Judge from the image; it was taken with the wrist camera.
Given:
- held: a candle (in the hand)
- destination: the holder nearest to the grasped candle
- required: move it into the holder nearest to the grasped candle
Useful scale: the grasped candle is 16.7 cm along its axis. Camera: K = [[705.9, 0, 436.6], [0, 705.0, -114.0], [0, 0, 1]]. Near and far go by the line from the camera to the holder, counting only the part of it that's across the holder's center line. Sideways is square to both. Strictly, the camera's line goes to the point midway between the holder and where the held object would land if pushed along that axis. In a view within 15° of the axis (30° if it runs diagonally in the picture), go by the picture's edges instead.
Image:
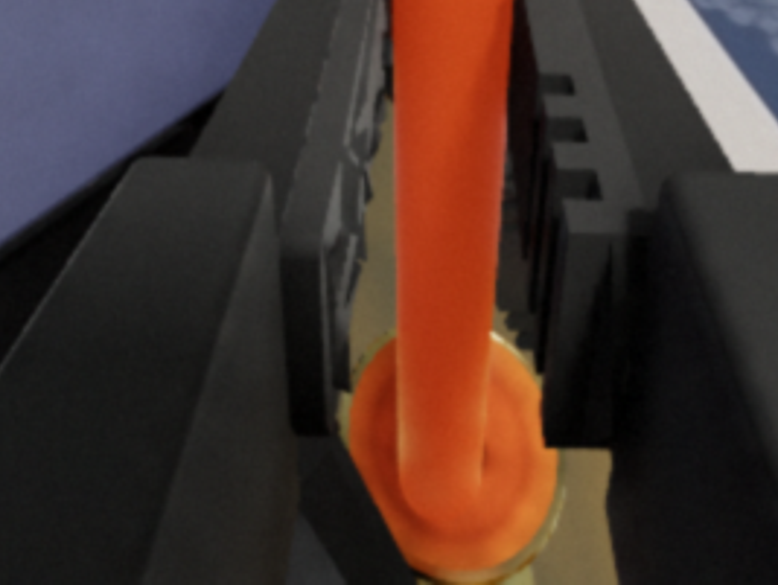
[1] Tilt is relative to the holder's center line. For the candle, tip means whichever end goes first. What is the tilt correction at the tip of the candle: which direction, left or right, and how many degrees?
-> Left, 11°

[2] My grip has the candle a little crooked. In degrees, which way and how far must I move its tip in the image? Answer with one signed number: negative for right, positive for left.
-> 11°

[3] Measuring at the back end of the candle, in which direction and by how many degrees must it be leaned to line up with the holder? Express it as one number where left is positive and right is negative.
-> -11°

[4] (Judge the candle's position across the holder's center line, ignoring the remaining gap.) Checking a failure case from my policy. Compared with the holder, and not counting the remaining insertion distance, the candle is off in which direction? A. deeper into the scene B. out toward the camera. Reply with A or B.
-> B

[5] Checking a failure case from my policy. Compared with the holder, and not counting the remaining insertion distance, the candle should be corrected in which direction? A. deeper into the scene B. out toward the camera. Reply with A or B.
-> A

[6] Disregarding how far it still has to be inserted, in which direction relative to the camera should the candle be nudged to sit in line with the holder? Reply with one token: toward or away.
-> away
